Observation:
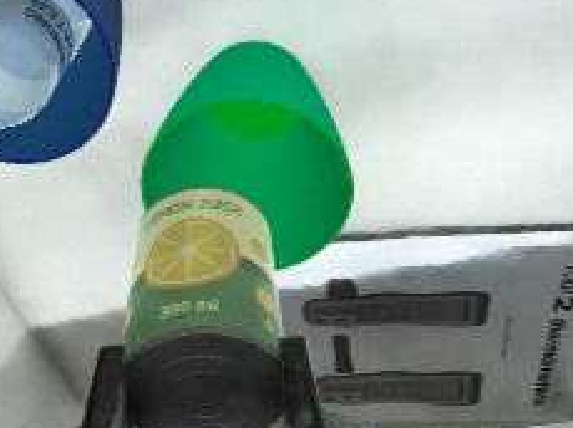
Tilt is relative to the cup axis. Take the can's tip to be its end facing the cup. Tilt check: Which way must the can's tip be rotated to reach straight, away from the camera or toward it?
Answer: The tip must be rotated 1.6° toward the camera.
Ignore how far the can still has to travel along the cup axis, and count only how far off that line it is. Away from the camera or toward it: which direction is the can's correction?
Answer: Away from the camera.
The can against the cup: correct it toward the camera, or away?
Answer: away
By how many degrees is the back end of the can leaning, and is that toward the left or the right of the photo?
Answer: 5.8°, toward the right.
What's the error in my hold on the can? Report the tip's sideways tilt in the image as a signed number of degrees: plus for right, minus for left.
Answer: -5.8°
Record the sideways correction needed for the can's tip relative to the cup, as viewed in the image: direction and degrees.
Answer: Right, 5.8°
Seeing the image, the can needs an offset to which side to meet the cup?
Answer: The right
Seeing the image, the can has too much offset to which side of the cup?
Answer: The left
